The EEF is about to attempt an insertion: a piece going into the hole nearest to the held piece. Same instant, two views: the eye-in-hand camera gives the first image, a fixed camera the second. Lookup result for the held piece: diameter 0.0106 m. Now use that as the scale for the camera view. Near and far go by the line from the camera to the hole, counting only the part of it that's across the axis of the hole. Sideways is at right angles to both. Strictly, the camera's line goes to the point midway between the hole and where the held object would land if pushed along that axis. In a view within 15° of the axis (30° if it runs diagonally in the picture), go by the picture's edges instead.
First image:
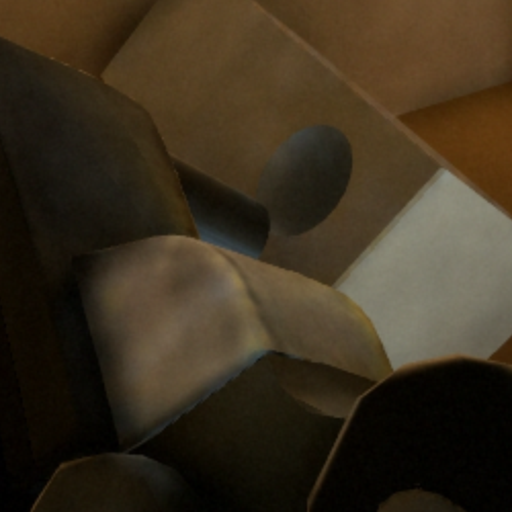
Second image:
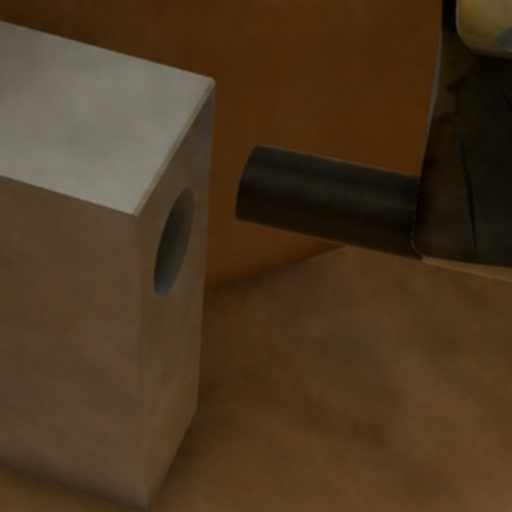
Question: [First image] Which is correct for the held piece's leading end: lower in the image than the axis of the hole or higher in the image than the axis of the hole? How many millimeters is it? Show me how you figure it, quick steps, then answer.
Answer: Leading end at [237, 239], hole at [301, 180]
Gap along the axis ≈ 6.7 mm
Pushed straight in, it lands at [273, 259]
Its miss has a component of 82.7 px down in the image
Scale that way ≈ 8.06 px/mm
Offset = 82.7 / 8.06 = 10.3 mm
Answer: 10.3 mm lower

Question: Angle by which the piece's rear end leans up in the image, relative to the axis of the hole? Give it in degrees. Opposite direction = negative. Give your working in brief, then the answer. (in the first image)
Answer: Leading end at [237, 239]
10 mm back along its center line: [180, 211]
If it were straight, that would be at [178, 207]
The difference has a component of 2.2 px down in the image
At about 8.87 px/mm, that's 2.2 / 8.87 = 0.2 mm
Its rear end leans asin(0.2 / 10) = 1° that way, so its leading end points up in the image
Answer: -1

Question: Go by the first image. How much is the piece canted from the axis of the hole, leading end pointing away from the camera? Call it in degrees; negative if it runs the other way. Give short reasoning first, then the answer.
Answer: Leading end at [237, 239]
10 mm back along its center line: [180, 211]
If it were straight, that would be at [178, 207]
The difference has a component of 3.7 px closer to the camera
At about 5.35 px/mm, that's 3.7 / 5.35 = 0.7 mm
Its rear end leans asin(0.7 / 10) = 4° that way, so its leading end points farther from the camera
Answer: 4

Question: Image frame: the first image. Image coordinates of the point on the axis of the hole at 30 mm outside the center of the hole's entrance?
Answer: [126, 66]

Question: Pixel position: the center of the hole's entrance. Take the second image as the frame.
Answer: [174, 244]

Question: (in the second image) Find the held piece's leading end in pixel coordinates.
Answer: [245, 182]

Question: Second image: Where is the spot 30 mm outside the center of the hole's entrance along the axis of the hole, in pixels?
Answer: [385, 307]

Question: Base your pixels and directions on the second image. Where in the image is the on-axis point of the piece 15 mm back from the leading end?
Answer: [352, 205]

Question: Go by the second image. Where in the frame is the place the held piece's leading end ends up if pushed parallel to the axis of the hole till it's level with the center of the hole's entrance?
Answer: [199, 169]
